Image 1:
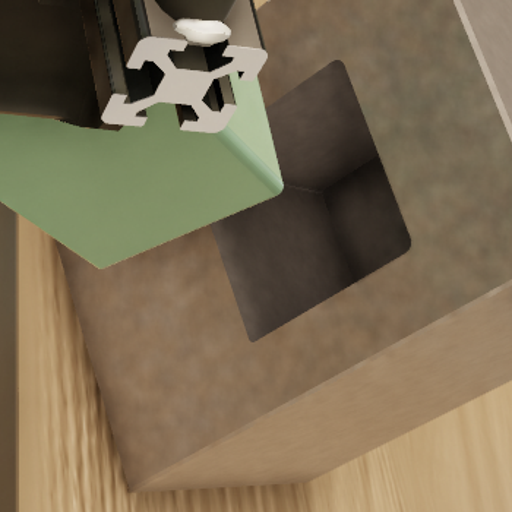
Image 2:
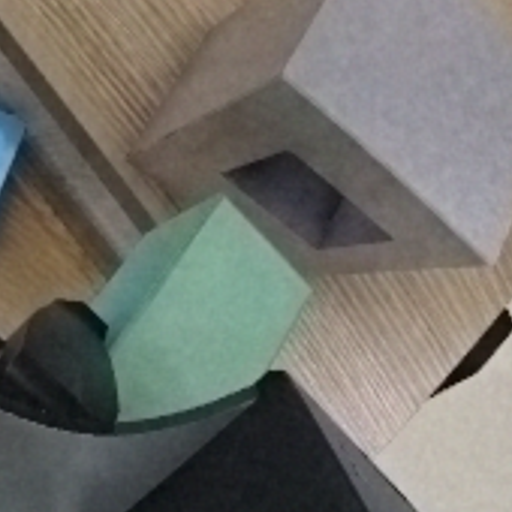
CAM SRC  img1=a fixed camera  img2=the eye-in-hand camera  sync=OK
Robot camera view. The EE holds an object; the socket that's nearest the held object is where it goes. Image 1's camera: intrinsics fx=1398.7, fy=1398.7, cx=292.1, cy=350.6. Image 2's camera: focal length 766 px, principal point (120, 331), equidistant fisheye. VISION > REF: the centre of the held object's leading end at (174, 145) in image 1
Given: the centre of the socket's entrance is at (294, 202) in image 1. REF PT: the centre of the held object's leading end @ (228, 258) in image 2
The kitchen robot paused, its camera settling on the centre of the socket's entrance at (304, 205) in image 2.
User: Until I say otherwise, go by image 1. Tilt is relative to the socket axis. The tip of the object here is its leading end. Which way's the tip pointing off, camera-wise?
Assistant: Away from the camera.
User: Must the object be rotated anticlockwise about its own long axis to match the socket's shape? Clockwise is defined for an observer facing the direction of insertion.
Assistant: yes
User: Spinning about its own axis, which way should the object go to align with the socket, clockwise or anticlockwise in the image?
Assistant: It should go anticlockwise.
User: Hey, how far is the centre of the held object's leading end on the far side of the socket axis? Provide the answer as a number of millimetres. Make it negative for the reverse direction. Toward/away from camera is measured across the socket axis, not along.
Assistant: 7.8
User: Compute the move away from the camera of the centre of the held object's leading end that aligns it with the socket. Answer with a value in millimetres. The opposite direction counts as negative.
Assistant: -7.8
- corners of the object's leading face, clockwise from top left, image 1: (72, 101), (247, 20), (288, 194), (101, 273)
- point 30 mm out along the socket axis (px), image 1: (161, 174)
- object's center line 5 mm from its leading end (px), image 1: (157, 130)
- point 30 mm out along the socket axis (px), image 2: (243, 315)
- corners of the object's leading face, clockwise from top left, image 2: (146, 231), (224, 187), (317, 289), (232, 317)
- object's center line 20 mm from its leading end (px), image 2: (186, 323)
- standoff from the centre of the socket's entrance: 20.3 mm
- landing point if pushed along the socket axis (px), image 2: (270, 185)
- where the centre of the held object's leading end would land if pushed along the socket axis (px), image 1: (262, 166)
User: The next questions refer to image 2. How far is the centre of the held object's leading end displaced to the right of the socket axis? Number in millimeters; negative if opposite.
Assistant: -8.9
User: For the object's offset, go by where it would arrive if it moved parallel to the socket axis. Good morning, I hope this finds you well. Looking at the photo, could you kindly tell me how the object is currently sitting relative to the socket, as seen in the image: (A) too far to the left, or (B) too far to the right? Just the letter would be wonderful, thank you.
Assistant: A
